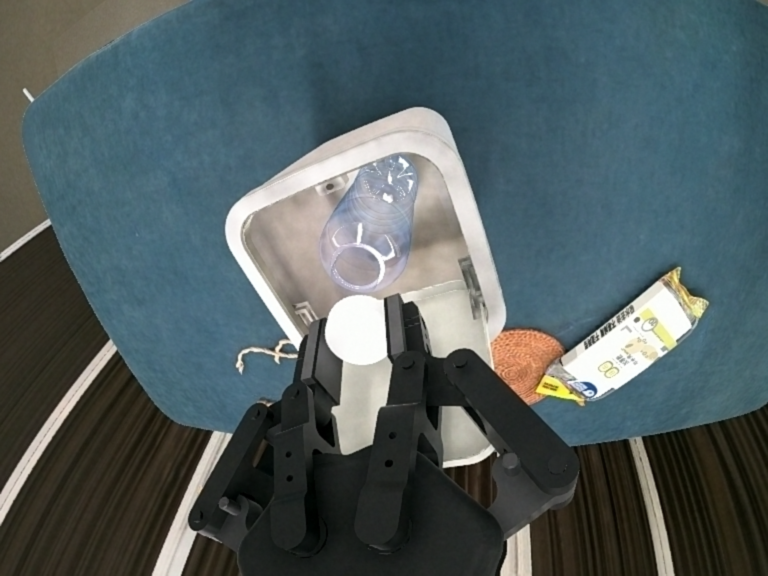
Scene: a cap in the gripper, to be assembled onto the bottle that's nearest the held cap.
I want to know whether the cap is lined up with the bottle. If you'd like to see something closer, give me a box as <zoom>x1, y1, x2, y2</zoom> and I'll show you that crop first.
<zoom>290, 190, 480, 380</zoom>
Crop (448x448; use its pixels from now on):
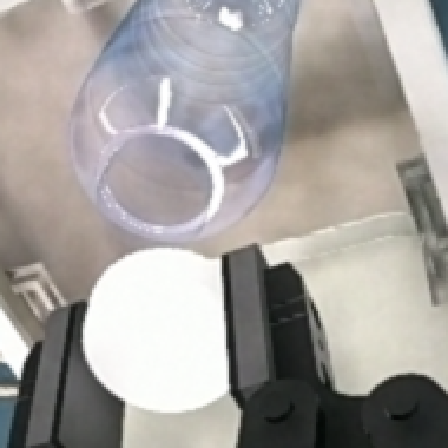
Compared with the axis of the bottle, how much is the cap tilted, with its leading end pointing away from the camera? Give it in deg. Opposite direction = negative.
9
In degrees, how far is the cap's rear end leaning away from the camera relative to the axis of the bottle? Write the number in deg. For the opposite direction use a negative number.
-9
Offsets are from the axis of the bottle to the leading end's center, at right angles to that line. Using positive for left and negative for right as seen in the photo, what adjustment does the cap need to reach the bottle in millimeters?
+11 mm
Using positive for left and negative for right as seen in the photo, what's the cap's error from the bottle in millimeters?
-11 mm
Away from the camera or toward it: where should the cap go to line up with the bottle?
Toward it
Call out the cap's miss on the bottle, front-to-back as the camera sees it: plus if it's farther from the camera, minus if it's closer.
+2 mm
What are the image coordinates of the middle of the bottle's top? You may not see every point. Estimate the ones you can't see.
x=158, y=183
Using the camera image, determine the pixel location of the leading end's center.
x=168, y=318
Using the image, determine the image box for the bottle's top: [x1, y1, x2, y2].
[95, 124, 224, 237]
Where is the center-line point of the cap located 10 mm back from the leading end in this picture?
x=163, y=346
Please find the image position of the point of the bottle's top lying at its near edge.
x=175, y=127
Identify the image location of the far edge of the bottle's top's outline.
x=143, y=234
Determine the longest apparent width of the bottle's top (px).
133
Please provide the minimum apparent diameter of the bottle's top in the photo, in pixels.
110
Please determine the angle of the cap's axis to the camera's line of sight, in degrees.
33
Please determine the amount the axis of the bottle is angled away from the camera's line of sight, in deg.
34
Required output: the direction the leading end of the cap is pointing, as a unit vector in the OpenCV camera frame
[0.05, -0.45, 0.89]
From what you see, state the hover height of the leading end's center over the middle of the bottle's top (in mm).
41
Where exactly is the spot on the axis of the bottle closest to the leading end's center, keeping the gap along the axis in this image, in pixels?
x=119, y=293
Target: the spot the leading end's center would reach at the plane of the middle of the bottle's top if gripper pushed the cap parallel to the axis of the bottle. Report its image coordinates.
x=200, y=204
